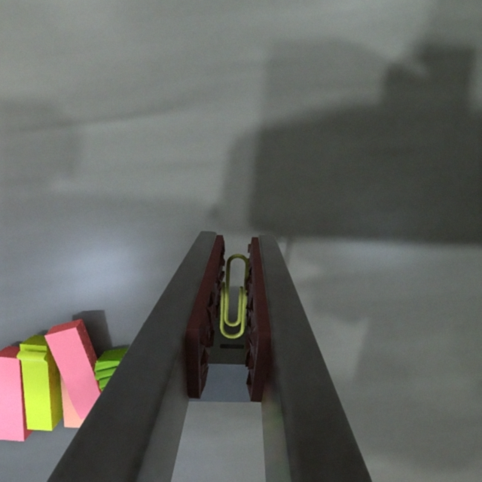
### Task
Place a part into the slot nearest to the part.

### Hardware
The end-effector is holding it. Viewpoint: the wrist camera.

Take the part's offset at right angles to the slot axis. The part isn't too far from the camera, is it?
No, it isn't.
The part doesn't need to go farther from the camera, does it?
Yes, it does.
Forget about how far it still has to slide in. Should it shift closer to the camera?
No
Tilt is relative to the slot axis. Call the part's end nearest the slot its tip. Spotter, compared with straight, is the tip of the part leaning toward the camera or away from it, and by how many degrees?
Toward the camera, 4°
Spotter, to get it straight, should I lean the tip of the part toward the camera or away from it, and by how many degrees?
Away from the camera, 4°
